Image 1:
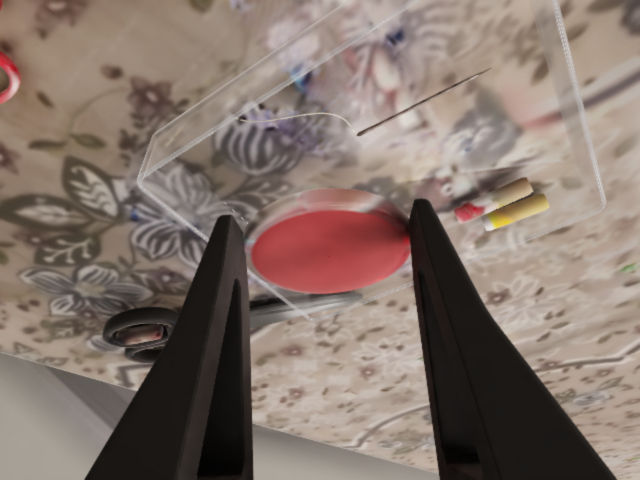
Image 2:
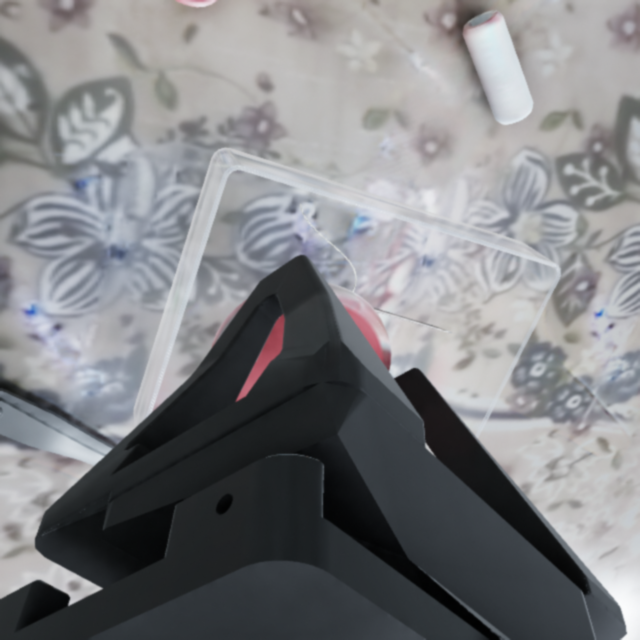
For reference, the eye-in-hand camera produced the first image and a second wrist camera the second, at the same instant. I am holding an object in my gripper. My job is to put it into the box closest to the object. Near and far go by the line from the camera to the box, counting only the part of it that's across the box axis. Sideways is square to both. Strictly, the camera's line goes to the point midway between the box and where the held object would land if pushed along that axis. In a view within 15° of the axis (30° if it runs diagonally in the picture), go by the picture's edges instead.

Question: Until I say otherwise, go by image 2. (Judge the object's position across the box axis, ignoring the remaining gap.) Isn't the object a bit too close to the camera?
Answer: Yes
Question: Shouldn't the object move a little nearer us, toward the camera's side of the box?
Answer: No
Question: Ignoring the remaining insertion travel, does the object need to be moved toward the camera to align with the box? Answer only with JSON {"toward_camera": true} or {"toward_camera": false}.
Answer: {"toward_camera": false}
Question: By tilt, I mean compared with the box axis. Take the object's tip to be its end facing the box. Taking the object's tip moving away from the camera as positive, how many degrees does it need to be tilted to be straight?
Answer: 2°
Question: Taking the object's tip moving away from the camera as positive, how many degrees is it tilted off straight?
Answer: -2°
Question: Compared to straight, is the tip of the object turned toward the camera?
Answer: Yes
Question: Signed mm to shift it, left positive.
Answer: -13.0 mm
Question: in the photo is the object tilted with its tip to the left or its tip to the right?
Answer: right
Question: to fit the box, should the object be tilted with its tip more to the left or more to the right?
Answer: left
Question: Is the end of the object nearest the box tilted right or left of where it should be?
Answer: right
